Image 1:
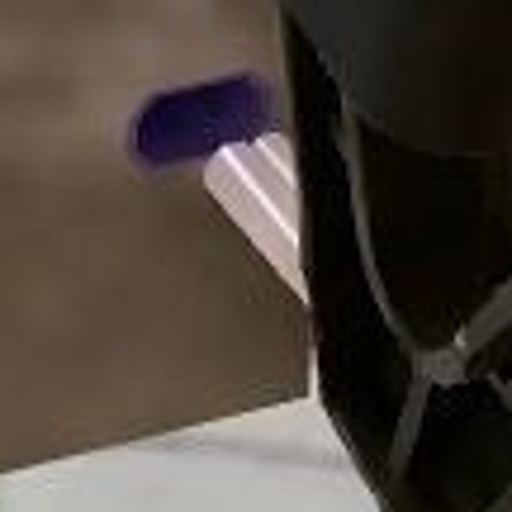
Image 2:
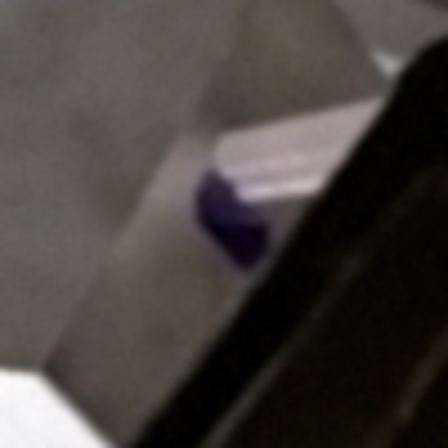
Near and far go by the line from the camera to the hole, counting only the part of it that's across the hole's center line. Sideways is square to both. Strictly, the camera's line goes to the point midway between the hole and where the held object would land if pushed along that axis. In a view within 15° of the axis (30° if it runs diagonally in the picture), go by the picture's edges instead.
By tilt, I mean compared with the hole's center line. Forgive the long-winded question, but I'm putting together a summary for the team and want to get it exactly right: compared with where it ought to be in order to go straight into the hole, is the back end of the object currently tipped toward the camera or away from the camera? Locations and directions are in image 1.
Away
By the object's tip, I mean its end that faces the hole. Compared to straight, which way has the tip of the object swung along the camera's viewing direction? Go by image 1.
Toward the camera
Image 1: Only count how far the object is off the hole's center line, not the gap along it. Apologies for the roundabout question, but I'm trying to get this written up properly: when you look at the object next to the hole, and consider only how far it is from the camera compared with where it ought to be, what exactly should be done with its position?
Move it closer to the camera
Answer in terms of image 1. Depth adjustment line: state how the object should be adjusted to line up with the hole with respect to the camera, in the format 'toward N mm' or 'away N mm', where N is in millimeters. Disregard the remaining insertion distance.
toward 3.4 mm
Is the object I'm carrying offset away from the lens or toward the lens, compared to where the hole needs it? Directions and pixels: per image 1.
It's offset away from the lens.
